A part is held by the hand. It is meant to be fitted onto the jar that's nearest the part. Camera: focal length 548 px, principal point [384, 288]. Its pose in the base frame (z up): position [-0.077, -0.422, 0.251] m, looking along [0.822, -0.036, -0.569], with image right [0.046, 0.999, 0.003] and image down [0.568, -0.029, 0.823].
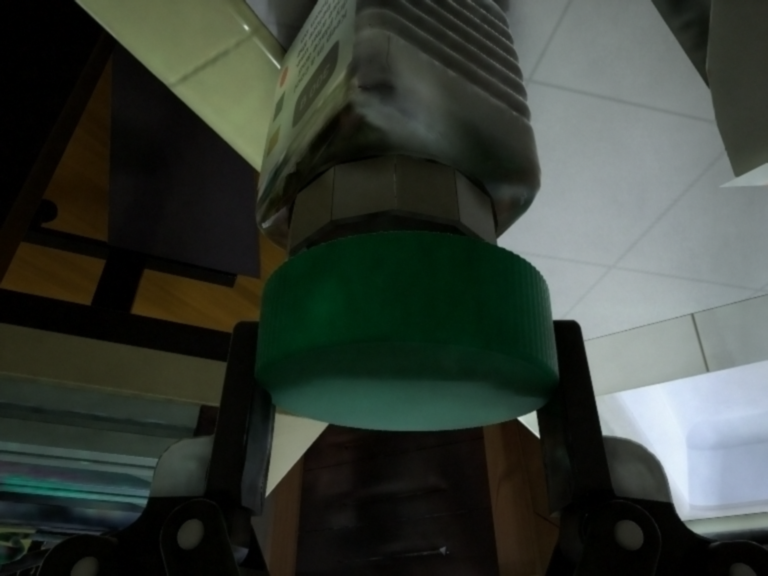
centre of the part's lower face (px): [404, 309]
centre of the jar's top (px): [392, 285]
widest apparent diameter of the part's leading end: 287 px
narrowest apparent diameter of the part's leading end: 130 px
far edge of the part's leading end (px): [404, 360]
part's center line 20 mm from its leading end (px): [405, 390]
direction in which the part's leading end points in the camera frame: [0.01, -0.88, 0.48]
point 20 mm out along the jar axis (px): [393, 350]
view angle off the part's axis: 63.7 degrees
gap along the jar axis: 15.8 mm
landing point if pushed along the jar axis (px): [402, 256]

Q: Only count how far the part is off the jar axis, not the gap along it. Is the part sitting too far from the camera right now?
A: No

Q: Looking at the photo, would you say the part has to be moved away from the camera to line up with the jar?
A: Yes

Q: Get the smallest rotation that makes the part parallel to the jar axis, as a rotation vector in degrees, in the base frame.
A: [-1, -6, 0]

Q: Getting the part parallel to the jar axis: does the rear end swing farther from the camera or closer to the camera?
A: closer

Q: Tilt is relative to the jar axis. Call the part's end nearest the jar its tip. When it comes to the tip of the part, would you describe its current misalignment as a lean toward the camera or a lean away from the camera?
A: Toward

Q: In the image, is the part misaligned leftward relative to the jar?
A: No

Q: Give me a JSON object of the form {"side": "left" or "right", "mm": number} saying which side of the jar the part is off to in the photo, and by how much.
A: {"side": "right", "mm": 2.8}

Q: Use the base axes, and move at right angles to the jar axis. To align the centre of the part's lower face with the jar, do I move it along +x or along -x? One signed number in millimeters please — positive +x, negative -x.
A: 12.3

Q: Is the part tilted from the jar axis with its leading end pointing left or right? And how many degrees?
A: right, 0.8 degrees

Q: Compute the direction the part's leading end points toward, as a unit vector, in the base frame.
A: [-0.11, 0.01, -0.99]
